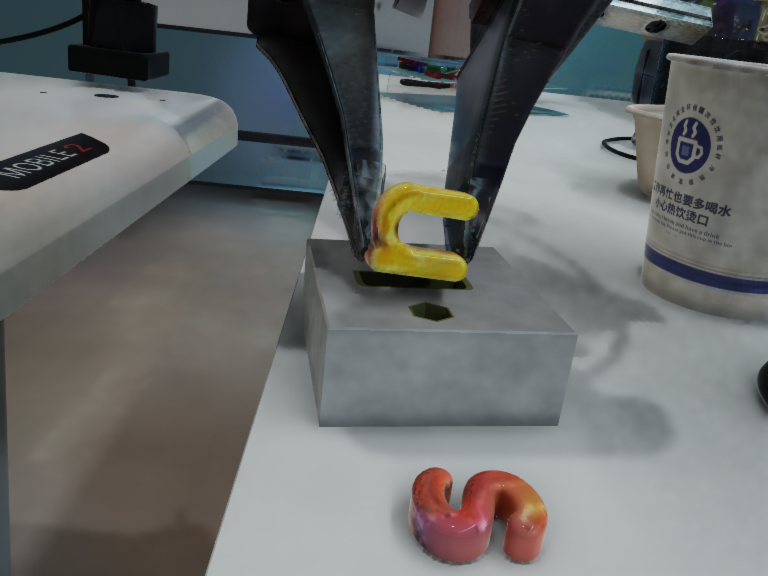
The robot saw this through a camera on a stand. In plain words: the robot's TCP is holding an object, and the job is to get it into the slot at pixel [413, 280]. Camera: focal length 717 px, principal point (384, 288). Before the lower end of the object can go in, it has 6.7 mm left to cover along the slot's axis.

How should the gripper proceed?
Tilt the object's top 3° left and 9° to the near side, pivoting on its lower end. Move the object 15 mm to the far side. Then push it straight in.
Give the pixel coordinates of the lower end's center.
(413, 275)
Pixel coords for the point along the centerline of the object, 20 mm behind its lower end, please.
(429, 191)
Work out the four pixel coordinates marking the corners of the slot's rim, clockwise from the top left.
(358, 271), (458, 275), (468, 289), (364, 285)
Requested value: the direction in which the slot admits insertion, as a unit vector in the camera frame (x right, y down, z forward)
[-0.10, 0.93, 0.36]
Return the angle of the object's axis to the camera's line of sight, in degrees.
79°
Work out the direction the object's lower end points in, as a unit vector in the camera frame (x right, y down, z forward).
[-0.17, 0.96, 0.22]
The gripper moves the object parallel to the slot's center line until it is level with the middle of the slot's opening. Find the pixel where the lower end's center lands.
(410, 301)
